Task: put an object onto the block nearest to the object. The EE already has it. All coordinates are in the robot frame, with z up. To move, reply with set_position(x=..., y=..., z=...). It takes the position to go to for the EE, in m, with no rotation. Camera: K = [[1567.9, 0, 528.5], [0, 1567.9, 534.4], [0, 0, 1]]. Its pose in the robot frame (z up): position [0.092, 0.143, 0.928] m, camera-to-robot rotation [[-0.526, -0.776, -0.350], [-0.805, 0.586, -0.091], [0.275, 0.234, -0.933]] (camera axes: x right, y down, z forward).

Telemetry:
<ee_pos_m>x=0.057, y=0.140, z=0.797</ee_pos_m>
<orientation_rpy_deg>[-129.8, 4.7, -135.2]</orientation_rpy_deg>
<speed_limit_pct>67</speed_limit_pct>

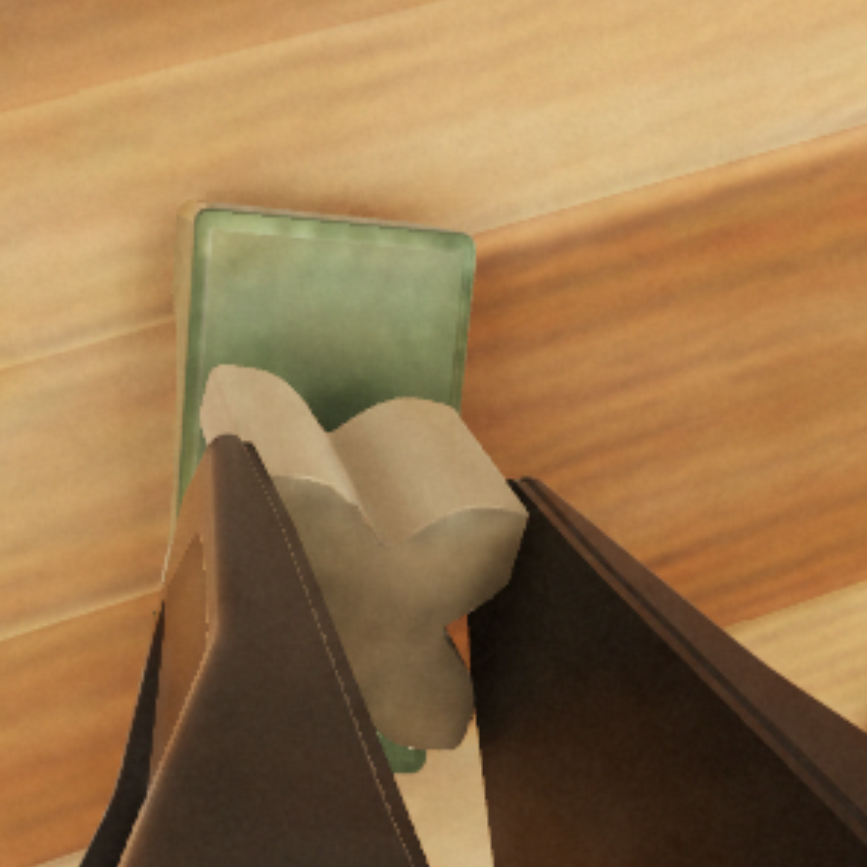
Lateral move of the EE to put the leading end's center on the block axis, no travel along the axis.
set_position(x=0.051, y=0.140, z=0.797)
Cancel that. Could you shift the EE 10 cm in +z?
set_position(x=0.057, y=0.140, z=0.897)
